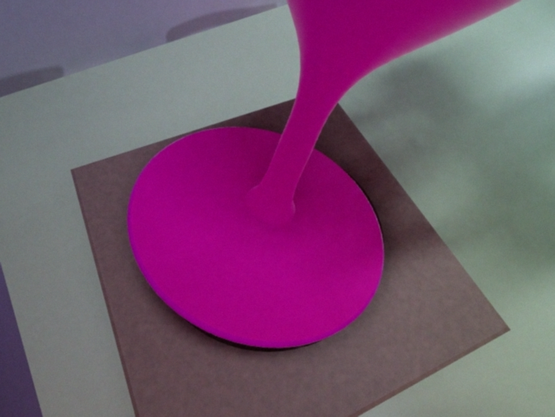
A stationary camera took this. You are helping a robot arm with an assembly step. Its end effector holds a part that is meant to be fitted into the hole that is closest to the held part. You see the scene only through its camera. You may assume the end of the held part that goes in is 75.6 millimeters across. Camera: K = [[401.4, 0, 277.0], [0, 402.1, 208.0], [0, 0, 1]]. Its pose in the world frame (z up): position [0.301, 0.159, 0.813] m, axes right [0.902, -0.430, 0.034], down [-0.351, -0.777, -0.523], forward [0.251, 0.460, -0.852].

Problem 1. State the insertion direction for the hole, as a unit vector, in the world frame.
[0.00, 0.00, -1.00]
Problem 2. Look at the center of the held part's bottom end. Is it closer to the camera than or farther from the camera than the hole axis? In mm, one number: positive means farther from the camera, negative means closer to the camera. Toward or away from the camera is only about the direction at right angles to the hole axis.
-4
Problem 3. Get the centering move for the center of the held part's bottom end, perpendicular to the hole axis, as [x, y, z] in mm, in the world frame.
[3.5, 3.0, 0.0]
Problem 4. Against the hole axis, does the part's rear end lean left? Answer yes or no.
no
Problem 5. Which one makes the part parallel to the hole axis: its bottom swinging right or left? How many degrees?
right, 14 degrees
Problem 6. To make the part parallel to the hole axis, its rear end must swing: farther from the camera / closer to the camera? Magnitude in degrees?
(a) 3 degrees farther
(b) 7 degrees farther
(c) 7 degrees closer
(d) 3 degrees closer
c
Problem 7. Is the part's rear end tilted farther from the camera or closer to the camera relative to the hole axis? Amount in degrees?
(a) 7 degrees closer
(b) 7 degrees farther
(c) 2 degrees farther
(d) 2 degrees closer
b
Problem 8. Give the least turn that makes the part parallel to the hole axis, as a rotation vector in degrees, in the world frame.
[0, -15, 0]
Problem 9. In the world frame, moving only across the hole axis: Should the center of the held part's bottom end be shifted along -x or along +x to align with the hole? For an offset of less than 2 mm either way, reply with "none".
+x
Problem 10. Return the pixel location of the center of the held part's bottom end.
(264, 219)
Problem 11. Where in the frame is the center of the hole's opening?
(269, 232)
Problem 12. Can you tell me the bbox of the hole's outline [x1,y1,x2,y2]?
[152, 144, 384, 350]
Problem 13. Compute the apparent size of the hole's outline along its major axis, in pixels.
232 px
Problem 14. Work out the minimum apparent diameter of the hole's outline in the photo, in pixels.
206 px
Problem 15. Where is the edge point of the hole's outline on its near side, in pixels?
(267, 351)
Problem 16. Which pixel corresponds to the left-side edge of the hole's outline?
(154, 230)
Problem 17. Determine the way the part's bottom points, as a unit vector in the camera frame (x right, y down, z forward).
[-0.27, 0.59, 0.76]
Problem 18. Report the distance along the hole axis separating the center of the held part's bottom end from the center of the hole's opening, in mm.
16 mm
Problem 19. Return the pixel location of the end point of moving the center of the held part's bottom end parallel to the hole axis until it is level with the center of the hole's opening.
(263, 243)
